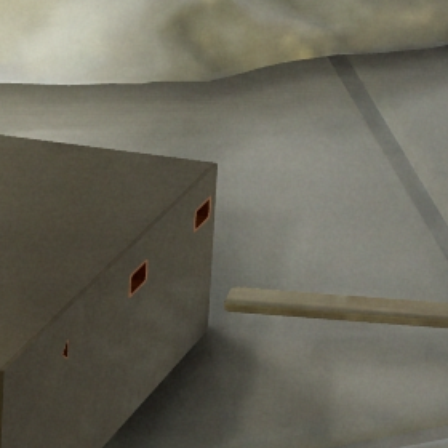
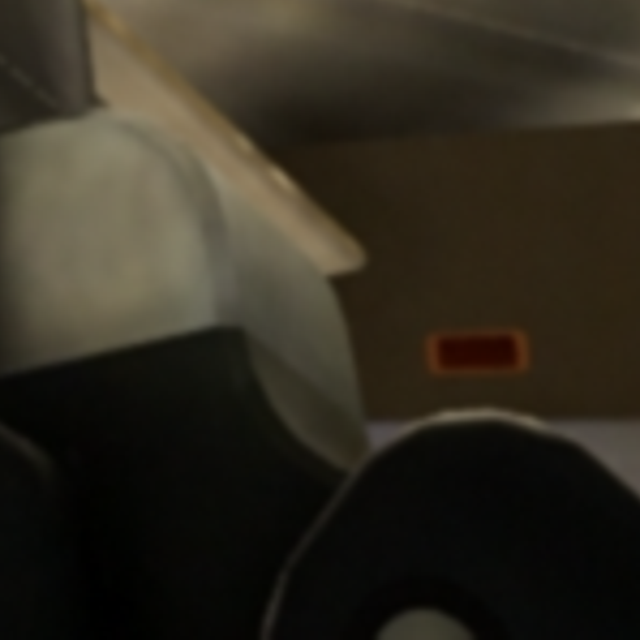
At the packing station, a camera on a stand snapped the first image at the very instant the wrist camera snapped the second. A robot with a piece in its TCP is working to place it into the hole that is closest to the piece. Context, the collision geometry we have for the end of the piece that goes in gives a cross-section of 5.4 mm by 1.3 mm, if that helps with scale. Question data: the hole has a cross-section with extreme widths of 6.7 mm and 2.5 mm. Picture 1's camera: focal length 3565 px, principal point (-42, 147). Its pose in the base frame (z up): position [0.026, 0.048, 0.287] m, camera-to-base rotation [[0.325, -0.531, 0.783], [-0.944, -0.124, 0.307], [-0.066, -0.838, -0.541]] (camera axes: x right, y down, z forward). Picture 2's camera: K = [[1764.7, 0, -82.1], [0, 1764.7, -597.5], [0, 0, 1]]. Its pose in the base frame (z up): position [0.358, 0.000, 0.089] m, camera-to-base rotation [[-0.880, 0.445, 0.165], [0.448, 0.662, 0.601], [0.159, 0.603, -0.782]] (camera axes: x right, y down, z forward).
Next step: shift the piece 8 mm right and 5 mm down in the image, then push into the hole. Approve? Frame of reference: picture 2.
Not yet. Swing the piece's tail end 3 degrees right and 3 degrees up in the image, pivoting on its leading end. Turn it 8 degrees clockwise, as seen from its tail end. Then make that move, and push it straight in.
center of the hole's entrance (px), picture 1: (138, 278)
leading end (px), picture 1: (227, 299)
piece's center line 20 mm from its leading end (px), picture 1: (383, 310)
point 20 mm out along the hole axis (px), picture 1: (292, 300)
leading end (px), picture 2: (338, 265)
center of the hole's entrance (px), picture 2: (476, 352)
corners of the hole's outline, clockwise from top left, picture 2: (435, 337), (515, 335), (519, 367), (438, 369)
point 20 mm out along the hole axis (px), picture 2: (410, 264)
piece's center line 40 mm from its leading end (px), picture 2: (140, 91)
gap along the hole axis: 10 mm
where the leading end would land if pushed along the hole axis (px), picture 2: (371, 305)
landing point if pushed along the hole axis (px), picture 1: (156, 288)
